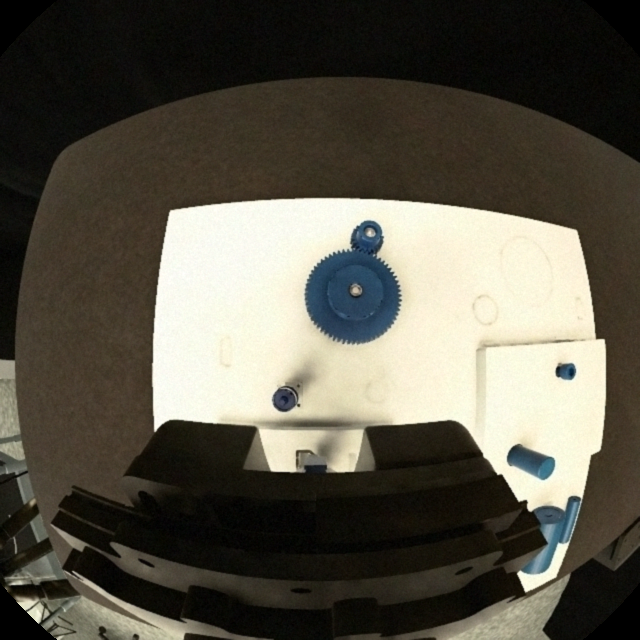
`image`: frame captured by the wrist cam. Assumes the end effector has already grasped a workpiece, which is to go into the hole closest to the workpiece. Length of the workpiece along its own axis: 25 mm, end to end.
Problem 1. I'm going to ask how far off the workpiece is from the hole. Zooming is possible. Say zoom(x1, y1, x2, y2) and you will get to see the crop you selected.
zoom(250, 440, 350, 540)
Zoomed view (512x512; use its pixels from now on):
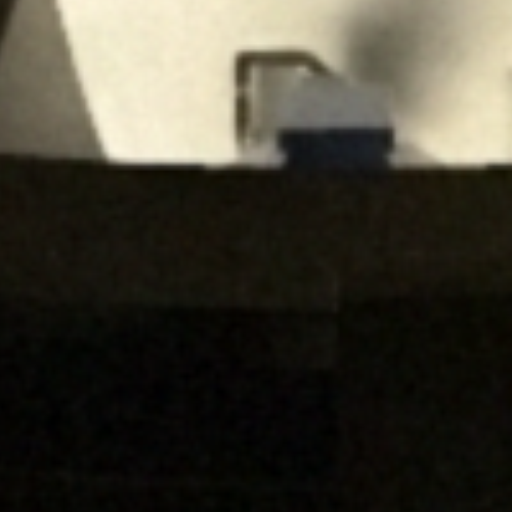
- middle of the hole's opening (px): (291, 133)
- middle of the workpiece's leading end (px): (338, 140)
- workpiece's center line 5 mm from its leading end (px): (338, 154)
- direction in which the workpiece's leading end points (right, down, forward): [-0.01, 0.17, 0.99]
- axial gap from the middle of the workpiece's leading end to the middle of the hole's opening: 6.5 mm
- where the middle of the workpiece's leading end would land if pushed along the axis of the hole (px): (339, 121)
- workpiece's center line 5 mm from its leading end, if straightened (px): (338, 155)
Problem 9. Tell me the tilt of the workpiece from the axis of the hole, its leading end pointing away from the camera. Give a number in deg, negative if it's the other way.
2
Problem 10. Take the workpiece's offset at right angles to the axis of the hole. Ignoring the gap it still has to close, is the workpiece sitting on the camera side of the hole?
Yes
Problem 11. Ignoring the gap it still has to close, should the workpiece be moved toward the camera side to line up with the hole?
No
